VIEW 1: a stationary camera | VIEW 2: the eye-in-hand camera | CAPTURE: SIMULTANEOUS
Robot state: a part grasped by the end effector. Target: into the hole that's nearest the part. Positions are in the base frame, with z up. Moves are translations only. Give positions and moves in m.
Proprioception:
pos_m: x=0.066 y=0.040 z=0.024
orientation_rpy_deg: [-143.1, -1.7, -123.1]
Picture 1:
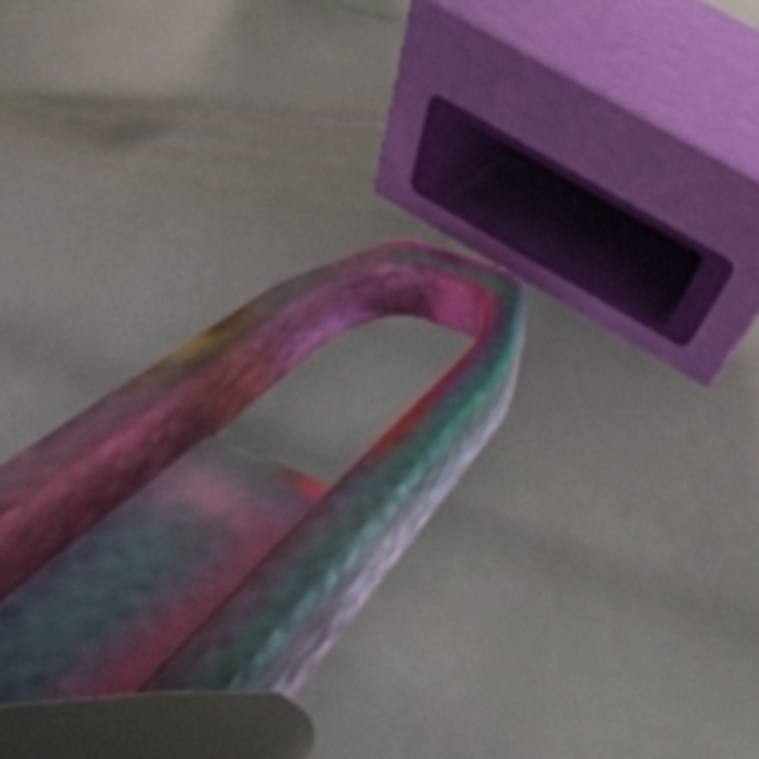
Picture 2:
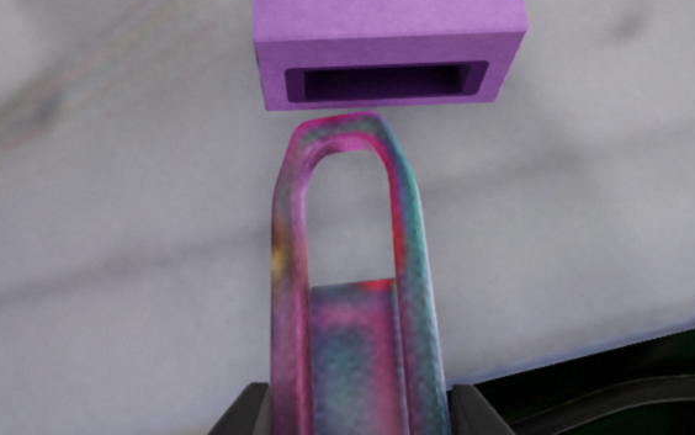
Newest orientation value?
[-143.1, -1.7, -123.1]
